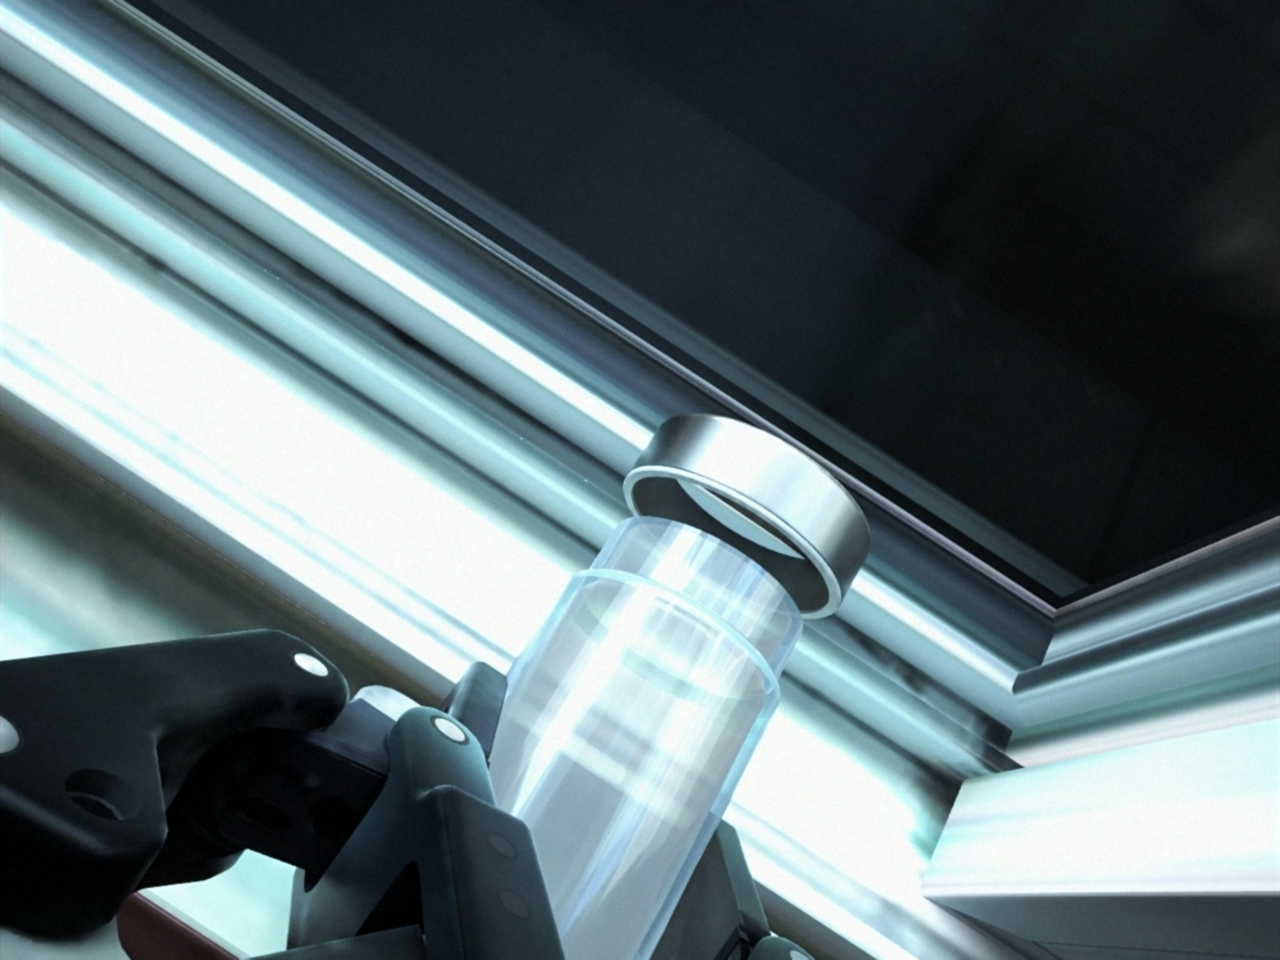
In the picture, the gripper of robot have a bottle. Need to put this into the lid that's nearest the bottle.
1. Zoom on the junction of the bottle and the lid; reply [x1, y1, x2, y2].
[300, 270, 990, 960]
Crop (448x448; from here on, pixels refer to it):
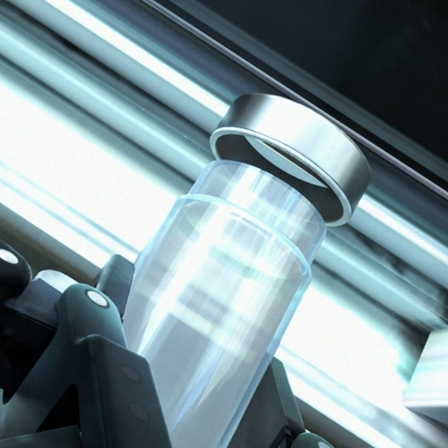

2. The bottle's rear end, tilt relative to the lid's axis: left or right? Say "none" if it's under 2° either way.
none

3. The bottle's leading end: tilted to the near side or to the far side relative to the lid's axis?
Far side

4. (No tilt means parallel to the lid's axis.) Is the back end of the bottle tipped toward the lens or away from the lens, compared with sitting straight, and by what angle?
Toward the lens, 5°

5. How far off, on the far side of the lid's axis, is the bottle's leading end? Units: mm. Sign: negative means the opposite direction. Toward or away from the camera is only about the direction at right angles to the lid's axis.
5

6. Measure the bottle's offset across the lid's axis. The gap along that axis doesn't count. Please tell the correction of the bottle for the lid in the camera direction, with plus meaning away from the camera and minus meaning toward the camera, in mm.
-5 mm
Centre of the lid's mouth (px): [277, 179]
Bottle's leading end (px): [263, 203]
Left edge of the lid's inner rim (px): [214, 141]
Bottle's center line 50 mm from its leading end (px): [171, 364]
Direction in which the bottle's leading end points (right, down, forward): [0.48, -0.76, 0.44]
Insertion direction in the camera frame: [0.52, -0.78, 0.36]
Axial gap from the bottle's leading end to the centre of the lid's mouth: 6 mm
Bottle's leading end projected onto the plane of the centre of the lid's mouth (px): [274, 185]
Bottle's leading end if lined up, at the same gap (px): [266, 198]
